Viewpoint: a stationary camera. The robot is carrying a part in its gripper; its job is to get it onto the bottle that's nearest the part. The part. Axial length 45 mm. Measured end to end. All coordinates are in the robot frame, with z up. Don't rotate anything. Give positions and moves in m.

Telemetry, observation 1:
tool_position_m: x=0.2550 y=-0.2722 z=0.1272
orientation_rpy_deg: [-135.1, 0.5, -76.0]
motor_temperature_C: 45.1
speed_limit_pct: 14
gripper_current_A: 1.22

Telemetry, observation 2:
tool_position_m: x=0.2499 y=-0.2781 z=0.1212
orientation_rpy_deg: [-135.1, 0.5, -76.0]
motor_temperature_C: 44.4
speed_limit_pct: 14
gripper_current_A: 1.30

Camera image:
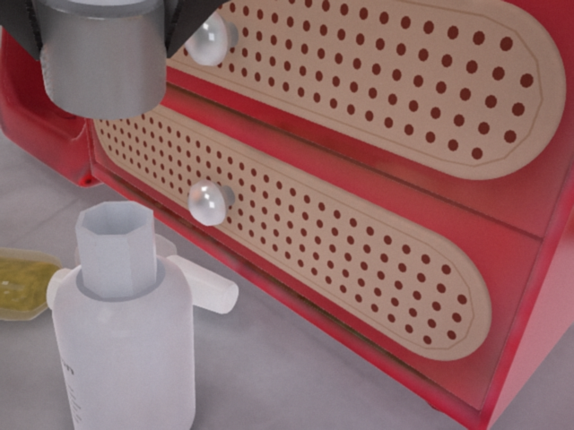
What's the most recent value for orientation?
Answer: [-135.1, 0.5, -76.0]
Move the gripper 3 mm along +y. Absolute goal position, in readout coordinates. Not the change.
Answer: x=0.2499 y=-0.2751 z=0.1212
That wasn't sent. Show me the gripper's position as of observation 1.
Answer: x=0.2550 y=-0.2722 z=0.1272
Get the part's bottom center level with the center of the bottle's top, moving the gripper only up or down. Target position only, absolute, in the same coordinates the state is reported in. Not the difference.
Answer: x=0.2499 y=-0.2781 z=0.0850
